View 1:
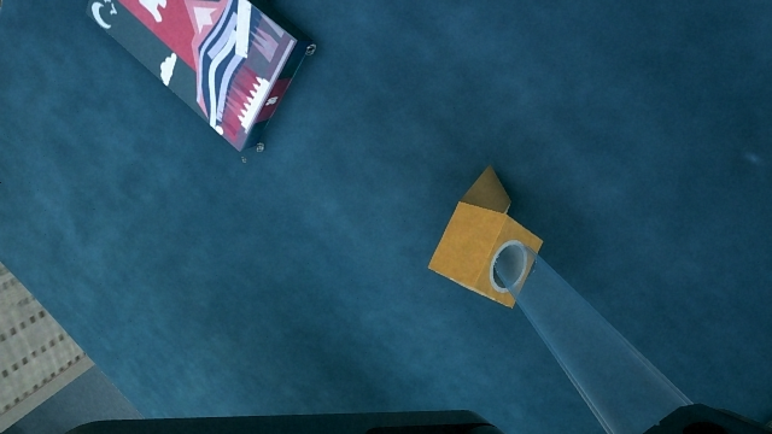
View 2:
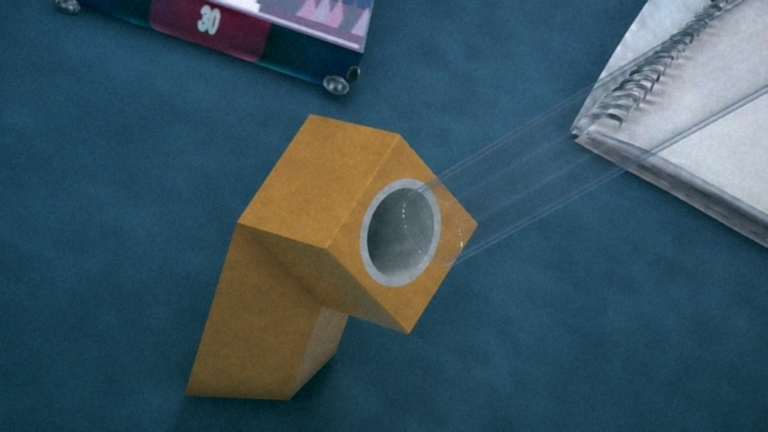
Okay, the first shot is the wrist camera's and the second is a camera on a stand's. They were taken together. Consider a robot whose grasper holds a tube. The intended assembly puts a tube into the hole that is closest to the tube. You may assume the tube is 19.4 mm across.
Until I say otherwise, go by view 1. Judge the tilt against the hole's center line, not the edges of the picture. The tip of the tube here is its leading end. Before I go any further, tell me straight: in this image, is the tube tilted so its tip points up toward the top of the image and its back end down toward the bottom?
Yes

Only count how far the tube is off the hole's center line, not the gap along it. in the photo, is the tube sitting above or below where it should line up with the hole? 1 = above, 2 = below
1

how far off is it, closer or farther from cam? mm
closer, 4 mm

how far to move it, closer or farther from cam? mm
farther, 4 mm

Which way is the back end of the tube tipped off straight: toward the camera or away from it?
The back end is tipped toward the camera.

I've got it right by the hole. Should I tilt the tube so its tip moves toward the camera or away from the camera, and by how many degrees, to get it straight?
Tip toward the camera, 33°
